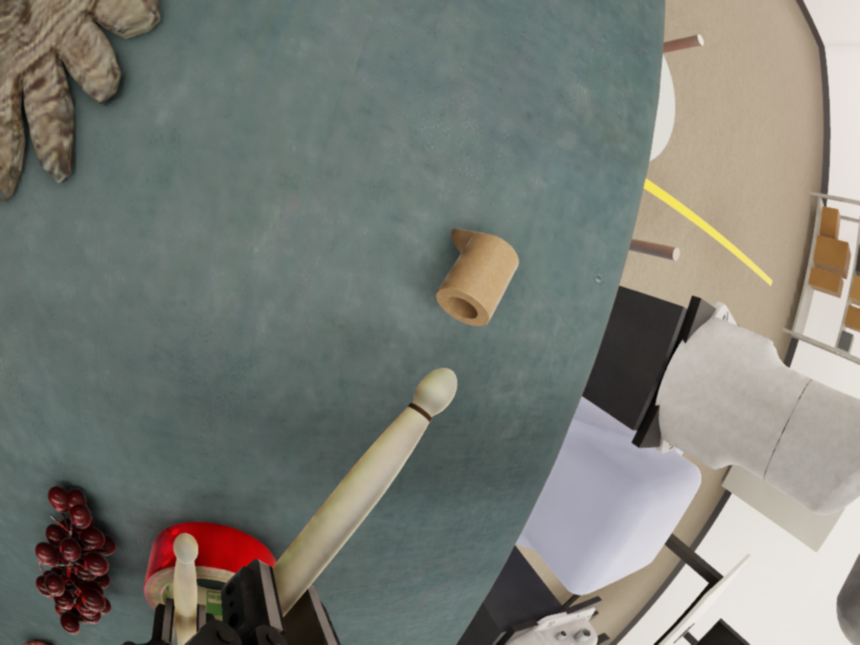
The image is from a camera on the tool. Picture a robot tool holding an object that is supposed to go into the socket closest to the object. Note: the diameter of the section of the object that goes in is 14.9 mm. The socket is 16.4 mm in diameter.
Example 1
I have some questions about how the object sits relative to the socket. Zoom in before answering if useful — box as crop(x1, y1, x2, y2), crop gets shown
crop(310, 250, 550, 490)
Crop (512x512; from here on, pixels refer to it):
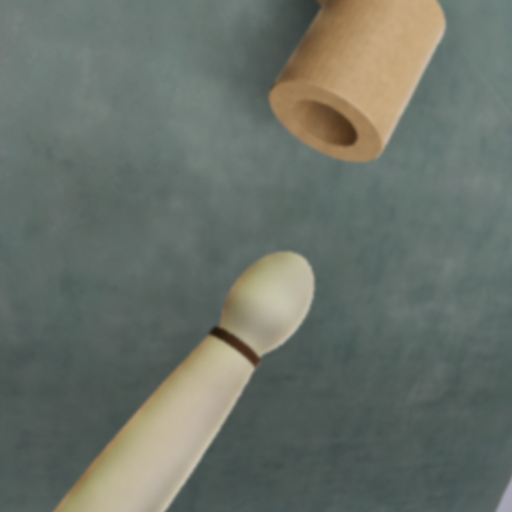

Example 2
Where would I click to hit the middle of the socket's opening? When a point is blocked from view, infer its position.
[324, 123]

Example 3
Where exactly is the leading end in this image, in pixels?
[301, 257]

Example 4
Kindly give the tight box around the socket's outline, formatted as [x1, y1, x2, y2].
[292, 99, 357, 146]

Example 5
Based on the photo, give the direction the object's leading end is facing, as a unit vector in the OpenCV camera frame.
[0.58, -0.73, 0.36]

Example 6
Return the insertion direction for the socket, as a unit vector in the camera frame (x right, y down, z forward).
[0.48, -0.78, 0.39]

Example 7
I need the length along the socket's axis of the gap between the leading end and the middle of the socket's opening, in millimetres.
33.5

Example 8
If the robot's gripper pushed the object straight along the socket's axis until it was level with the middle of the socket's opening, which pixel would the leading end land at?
[373, 126]

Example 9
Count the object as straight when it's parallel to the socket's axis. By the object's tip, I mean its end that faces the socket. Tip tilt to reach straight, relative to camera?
2° away from the camera.

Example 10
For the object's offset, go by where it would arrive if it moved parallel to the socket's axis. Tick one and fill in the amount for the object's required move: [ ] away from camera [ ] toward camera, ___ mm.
Away from camera, 9.8 mm

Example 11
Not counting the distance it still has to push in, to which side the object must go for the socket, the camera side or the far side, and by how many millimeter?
To the far side, 9.8 mm.

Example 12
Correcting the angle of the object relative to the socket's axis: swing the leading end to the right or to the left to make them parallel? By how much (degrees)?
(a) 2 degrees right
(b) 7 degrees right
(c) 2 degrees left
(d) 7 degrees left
d

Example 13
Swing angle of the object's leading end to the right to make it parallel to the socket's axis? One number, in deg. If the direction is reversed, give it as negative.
-7
